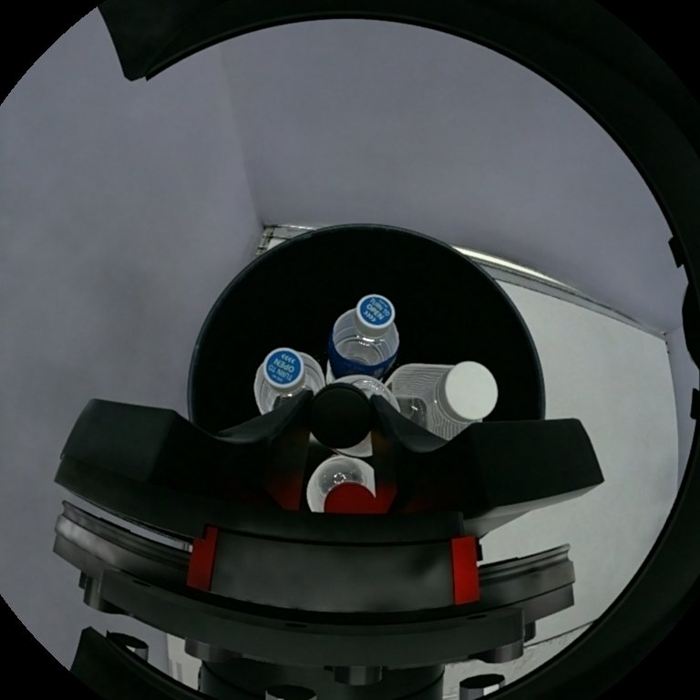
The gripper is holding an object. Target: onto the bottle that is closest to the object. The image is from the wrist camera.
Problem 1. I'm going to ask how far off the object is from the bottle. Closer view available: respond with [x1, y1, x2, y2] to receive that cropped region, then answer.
[230, 350, 410, 530]
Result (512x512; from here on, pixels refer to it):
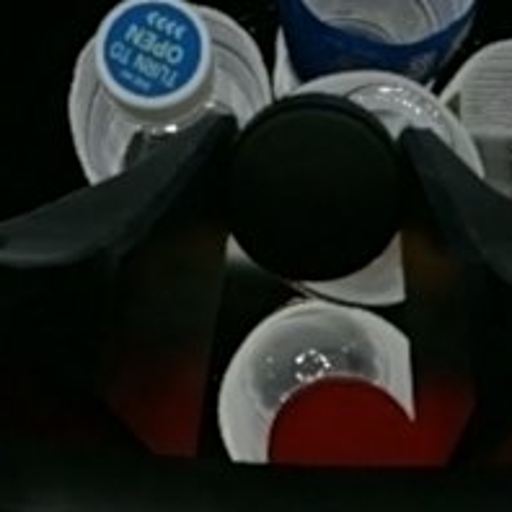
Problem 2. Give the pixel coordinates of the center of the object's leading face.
(314,179)
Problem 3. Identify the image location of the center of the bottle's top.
(389,144)
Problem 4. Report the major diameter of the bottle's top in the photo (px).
125
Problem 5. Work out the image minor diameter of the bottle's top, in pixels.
121
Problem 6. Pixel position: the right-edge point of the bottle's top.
(452,144)
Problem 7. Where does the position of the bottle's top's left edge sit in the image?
(326,143)
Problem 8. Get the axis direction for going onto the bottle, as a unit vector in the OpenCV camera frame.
[-0.06, 0.35, 0.94]
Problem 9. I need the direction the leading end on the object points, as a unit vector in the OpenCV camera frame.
[0.00, -0.04, 1.00]
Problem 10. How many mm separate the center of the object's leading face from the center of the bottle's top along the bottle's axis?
Unclear from nearly end-on: roughly 14 to 31 mm. A side view would help.
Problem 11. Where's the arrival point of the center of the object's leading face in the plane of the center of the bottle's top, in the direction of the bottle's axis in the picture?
(311,194)
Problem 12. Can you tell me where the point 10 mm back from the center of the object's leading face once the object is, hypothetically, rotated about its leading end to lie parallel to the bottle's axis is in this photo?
(316,170)
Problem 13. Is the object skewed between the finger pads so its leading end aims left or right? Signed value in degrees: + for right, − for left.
0
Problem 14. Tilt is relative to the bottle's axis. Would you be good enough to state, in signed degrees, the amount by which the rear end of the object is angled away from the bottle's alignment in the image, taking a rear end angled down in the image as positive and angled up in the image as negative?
+22°
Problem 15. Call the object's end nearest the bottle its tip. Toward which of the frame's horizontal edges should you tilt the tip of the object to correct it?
Toward the bottom edge
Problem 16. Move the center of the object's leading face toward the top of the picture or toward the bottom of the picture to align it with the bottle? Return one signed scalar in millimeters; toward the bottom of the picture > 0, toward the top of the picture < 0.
-10
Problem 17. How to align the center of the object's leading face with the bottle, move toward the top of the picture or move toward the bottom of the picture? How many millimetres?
10 mm up
